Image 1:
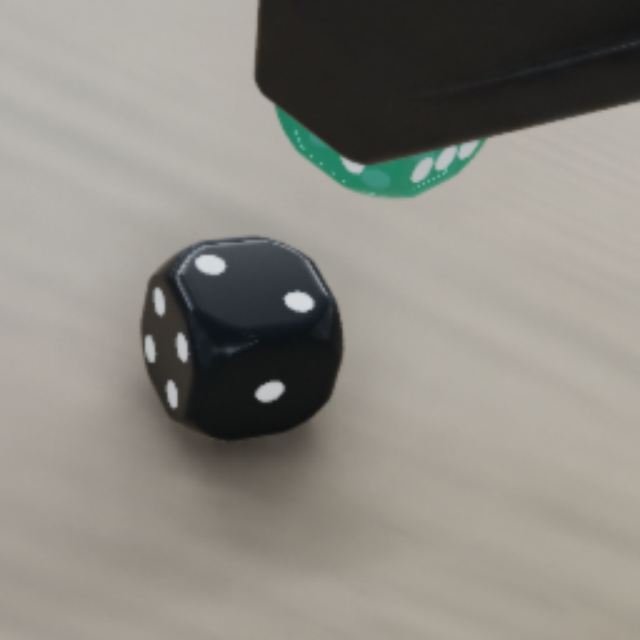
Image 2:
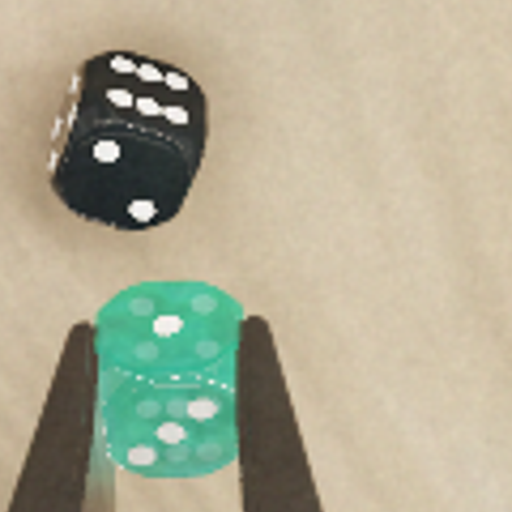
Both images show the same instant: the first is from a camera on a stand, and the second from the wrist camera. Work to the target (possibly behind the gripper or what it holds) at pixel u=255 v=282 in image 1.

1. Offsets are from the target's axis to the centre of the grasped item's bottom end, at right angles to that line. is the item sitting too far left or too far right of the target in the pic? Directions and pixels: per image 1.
too far right

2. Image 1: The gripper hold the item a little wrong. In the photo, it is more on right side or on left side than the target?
Right side

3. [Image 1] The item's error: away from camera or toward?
Away from the camera.

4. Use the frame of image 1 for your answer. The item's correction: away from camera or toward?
Toward the camera.

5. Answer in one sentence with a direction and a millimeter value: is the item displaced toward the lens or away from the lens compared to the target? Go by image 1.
It is displaced 1.2 mm away from the lens.
